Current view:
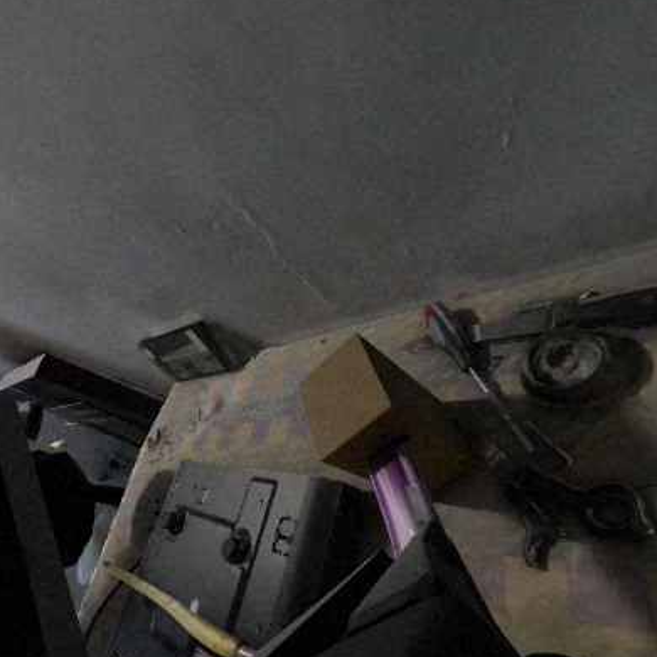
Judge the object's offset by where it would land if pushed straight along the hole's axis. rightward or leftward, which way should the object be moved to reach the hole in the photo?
rightward
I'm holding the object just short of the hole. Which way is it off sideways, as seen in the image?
Left.
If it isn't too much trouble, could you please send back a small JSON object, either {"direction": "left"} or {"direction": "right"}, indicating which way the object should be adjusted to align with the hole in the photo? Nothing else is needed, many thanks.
{"direction": "right"}
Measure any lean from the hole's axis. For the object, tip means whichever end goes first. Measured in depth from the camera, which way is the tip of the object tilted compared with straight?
Away from the camera
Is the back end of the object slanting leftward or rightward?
It slants leftward.
